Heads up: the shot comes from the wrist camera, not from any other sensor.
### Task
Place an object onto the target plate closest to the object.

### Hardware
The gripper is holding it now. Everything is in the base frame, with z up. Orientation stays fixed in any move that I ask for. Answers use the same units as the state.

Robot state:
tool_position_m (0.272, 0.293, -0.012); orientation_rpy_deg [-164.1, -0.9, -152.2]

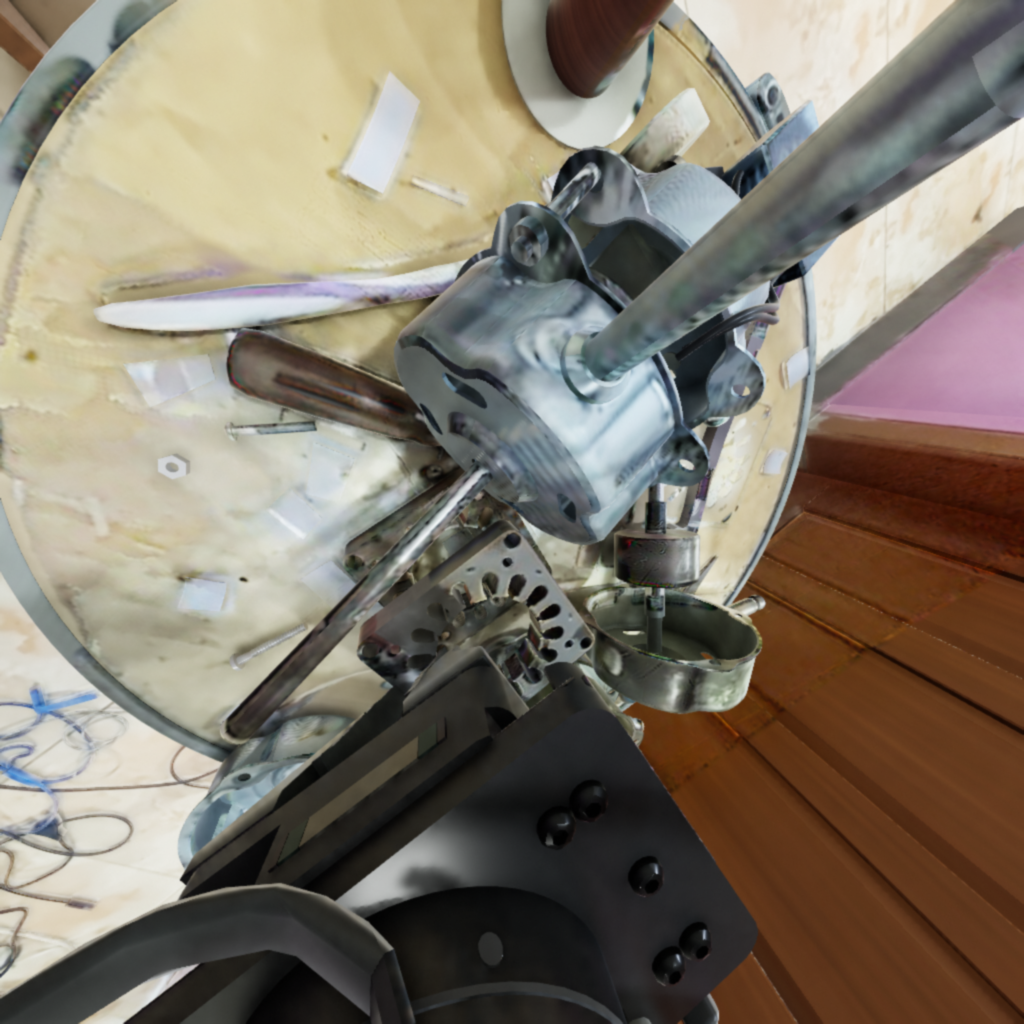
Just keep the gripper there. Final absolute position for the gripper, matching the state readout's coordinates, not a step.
(0.272, 0.293, -0.012)
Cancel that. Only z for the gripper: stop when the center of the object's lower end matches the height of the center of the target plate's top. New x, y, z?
(0.272, 0.293, -0.033)
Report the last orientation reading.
[-164.1, -0.9, -152.2]
